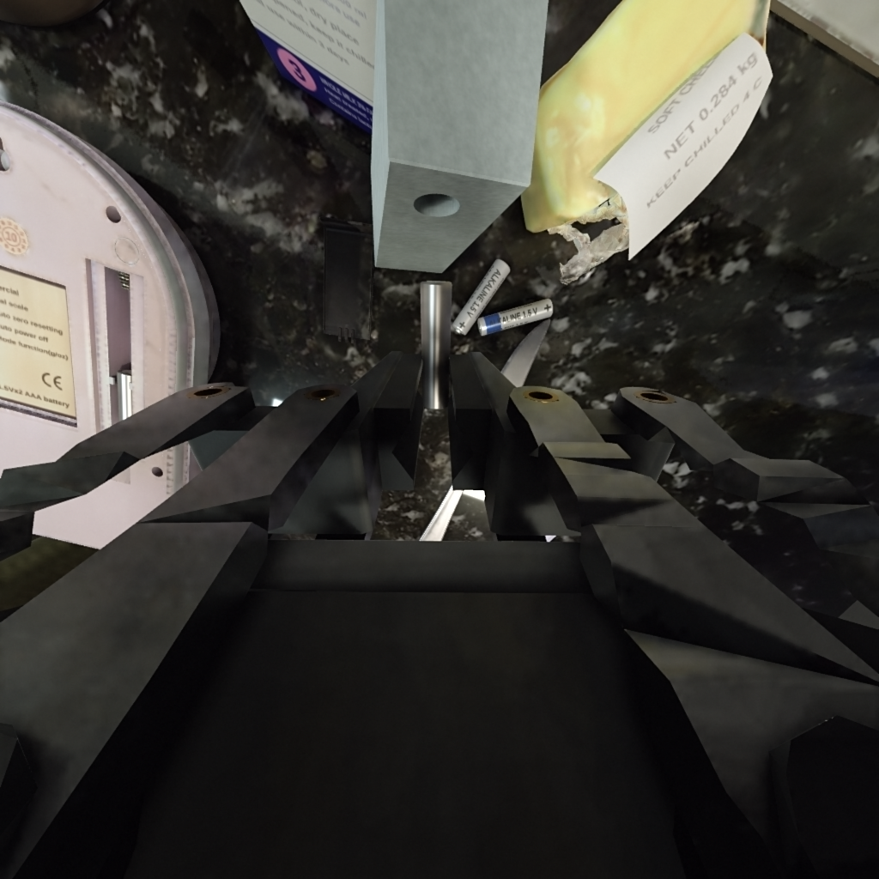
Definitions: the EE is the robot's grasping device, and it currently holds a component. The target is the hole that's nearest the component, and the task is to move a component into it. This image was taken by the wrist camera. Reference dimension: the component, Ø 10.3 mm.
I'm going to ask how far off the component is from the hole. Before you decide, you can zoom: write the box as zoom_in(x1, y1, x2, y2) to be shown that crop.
zoom_in(230, 80, 590, 440)
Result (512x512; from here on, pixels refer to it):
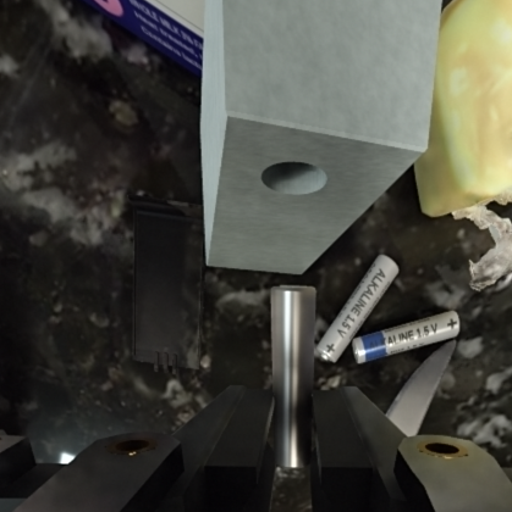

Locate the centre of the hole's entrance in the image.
(294, 179)

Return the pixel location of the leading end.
(293, 286)

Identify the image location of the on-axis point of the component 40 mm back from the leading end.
(292, 451)

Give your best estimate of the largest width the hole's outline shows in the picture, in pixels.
66 px

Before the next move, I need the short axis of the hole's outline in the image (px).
33 px

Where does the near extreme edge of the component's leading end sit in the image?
(293, 286)

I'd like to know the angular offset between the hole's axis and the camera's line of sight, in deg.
68°

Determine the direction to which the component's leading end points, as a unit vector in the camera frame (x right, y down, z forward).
[0.01, -0.86, -0.50]

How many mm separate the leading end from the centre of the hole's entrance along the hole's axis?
22.9 mm

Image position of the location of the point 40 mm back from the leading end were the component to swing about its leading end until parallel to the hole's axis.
(290, 460)

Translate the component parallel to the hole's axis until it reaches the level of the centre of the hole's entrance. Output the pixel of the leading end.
(295, 163)

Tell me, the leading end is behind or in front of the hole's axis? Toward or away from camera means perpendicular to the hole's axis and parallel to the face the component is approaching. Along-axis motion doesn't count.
in front

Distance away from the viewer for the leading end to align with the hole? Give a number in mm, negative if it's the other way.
6.7

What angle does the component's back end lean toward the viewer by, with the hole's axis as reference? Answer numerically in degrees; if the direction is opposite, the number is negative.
-12

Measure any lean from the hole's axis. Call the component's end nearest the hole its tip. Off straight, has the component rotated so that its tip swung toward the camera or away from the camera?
Toward the camera

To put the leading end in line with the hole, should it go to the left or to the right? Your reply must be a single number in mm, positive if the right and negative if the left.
-0.2
